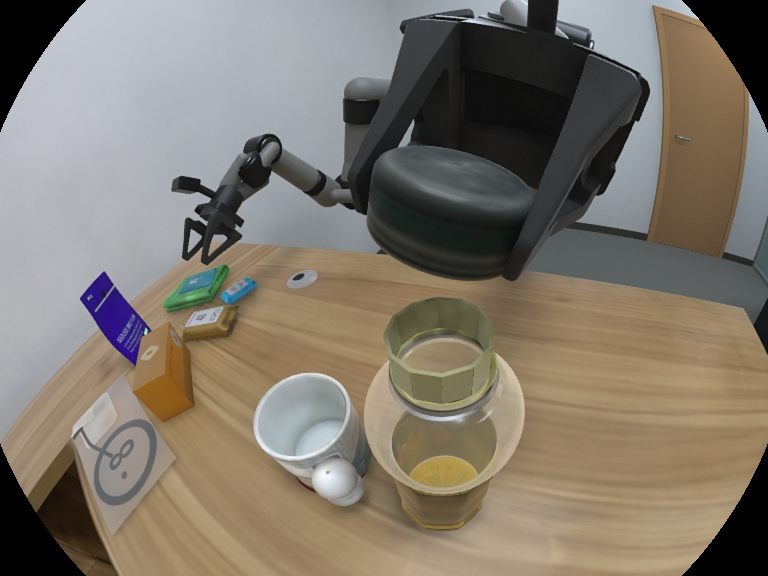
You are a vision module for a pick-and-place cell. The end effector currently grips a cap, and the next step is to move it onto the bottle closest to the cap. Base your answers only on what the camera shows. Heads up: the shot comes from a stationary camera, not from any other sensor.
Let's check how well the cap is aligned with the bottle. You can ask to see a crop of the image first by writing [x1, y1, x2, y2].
[260, 190, 560, 490]
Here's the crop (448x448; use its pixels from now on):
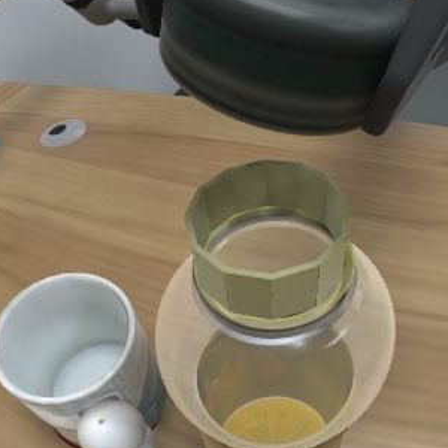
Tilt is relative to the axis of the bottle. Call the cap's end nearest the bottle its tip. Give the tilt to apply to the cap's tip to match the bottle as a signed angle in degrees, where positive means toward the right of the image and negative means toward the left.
+17.1°
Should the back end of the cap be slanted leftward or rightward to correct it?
It should be slanted leftward.
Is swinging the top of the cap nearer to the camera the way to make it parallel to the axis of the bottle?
no
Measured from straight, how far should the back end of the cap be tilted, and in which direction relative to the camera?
6.7°, away from the camera
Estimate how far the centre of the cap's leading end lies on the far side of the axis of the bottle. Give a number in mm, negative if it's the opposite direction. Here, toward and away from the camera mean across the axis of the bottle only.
5.7
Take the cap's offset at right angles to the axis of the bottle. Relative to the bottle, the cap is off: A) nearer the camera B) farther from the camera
B
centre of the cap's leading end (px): (275, 59)
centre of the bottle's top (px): (268, 211)
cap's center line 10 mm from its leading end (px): (288, 10)
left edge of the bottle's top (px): (185, 214)
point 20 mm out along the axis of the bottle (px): (262, 132)
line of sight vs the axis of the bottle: 45.7°
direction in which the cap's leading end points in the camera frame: [-0.11, 0.72, 0.68]
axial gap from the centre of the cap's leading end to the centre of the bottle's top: 31.6 mm
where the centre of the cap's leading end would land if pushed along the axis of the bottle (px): (282, 192)
